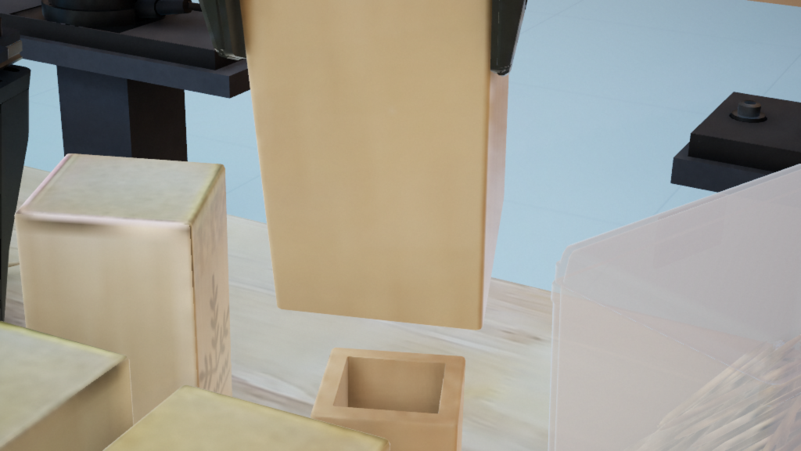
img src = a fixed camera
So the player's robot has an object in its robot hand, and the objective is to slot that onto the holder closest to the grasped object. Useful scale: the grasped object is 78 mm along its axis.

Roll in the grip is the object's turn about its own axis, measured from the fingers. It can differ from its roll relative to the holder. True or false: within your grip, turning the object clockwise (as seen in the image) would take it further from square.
True
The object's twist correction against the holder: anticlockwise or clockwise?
The twist correction is anticlockwise.
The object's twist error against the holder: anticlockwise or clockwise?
The twist error is clockwise.
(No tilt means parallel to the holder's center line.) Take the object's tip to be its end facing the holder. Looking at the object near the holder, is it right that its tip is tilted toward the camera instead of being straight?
No
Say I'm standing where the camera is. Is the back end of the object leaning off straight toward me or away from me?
Toward
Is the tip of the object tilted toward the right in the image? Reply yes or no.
yes
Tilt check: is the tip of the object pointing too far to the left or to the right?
right
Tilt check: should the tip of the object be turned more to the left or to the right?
left
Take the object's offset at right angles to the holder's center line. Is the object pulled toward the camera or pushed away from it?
pushed
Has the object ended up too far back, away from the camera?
Yes
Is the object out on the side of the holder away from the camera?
Yes
